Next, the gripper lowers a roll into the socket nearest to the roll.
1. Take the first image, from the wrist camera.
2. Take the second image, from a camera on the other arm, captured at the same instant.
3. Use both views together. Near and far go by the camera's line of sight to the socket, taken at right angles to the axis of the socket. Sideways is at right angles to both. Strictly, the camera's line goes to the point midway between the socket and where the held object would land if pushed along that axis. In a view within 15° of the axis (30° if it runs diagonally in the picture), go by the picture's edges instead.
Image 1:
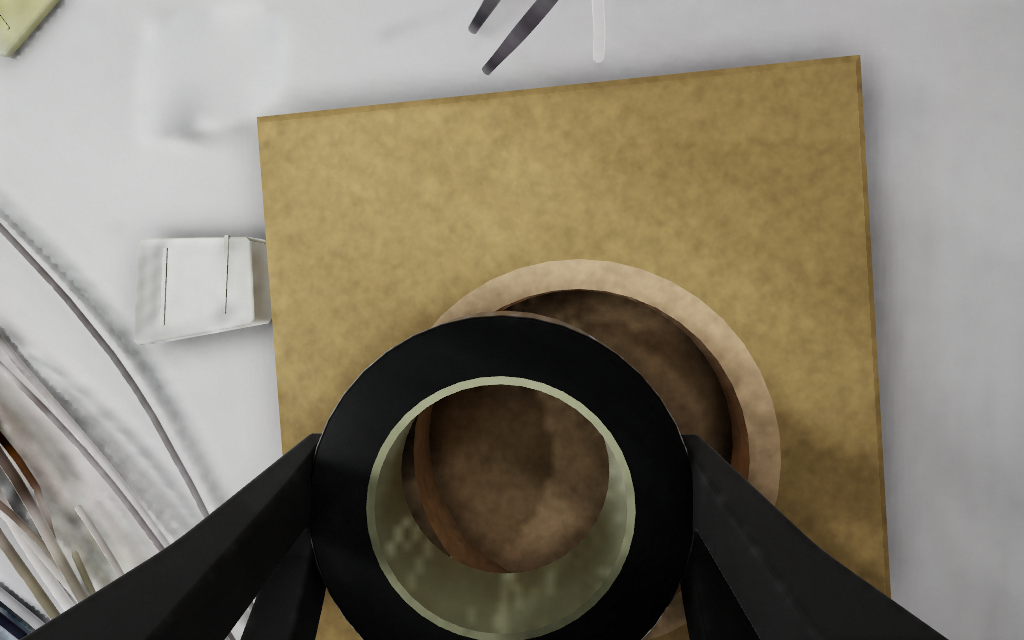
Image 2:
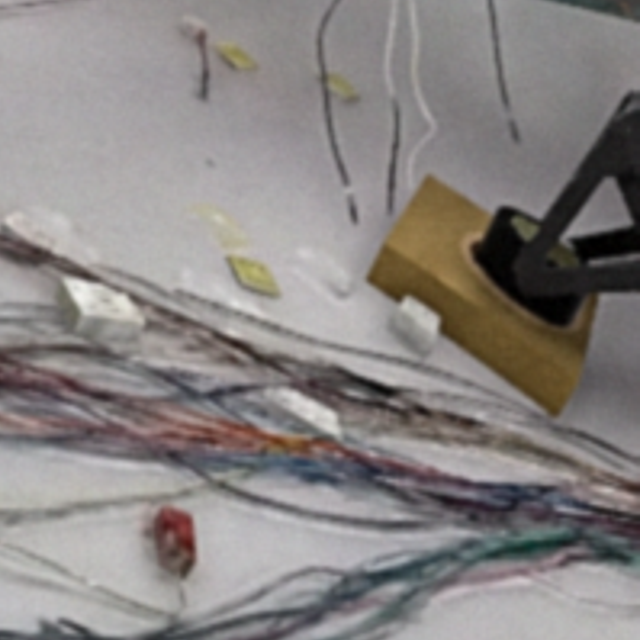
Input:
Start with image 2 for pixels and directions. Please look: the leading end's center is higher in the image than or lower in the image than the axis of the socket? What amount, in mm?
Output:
Lower, 2.2 mm
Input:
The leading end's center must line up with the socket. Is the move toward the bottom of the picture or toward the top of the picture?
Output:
Up
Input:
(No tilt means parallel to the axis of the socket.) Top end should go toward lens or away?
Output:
toward
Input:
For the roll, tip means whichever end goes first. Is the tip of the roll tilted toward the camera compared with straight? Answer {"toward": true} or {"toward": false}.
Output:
{"toward": true}
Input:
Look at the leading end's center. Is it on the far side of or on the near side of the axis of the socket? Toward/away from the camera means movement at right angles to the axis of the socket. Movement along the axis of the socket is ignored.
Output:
Near side
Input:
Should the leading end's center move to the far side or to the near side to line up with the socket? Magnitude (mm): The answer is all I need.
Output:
Far side, 12.9 mm
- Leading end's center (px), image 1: (505, 470)
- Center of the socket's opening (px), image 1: (577, 456)
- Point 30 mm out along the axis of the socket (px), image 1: (576, 508)
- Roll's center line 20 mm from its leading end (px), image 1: (500, 508)
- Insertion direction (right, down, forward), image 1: [0.10, -0.03, 0.99]
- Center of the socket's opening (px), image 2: (522, 280)
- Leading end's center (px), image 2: (524, 287)
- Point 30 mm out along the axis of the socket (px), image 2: (553, 218)
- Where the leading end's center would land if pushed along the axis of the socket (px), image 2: (521, 292)
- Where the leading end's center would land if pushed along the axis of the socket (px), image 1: (506, 467)
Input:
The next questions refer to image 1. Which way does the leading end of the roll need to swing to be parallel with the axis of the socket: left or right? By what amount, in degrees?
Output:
Right, 5°
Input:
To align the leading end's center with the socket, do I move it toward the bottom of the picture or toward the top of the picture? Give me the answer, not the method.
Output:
Up
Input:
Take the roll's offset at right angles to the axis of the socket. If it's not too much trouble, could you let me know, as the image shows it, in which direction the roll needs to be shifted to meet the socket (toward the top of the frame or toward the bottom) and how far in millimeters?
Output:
Toward the top of the frame, 2.4 mm
